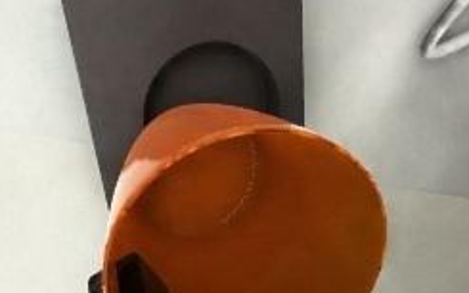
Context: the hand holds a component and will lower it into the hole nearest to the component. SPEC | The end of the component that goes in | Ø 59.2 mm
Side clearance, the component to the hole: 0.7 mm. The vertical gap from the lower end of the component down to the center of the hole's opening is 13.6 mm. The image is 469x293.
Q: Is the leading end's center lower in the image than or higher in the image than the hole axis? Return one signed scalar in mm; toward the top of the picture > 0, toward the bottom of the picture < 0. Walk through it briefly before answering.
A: Leading end at (192, 164), hole at (213, 114)
Gap along the axis ≈ 13.6 mm
Pushed straight in, it lands at (185, 154)
Its miss has a component of 38.2 px toward the bottom of the picture
Scale that way ≈ 2.22 px/mm
Offset = 38.2 / 2.22 = 17.2 mm
=> -17.2
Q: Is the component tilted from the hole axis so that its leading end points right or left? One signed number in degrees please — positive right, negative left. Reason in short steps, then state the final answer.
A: Leading end at (192, 164)
50 mm back along its center line: (223, 220)
If it were straight, that would be at (223, 218)
The difference has a component of 0.3 px right
At about 3.06 px/mm, that's 0.3 / 3.06 = 0.1 mm
Its back end leans asin(0.1 / 50) = 0° that way
=> 0
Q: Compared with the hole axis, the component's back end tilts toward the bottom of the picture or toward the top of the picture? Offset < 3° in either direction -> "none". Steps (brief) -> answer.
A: Leading end at (192, 164)
50 mm back along its center line: (223, 220)
If it were straight, that would be at (223, 218)
The difference has a component of 1.8 px toward the bottom of the picture
At about 2.81 px/mm, that's 1.8 / 2.81 = 0.6 mm
Its back end leans asin(0.6 / 50) = 1° that way, so its leading end points toward the top of the picture
=> none
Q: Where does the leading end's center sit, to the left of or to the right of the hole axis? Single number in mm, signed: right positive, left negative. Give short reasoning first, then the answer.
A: Leading end at (192, 164), hole at (213, 114)
Gap along the axis ≈ 13.6 mm
Pushed straight in, it lands at (185, 154)
Its miss has a component of 26.8 px left
Scale that way ≈ 2.24 px/mm
Offset = 26.8 / 2.24 = 12.0 mm
=> -12.0
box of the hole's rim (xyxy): [143, 41, 280, 179]
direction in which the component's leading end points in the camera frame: [-0.18, -0.41, 0.89]
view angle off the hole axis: 20°
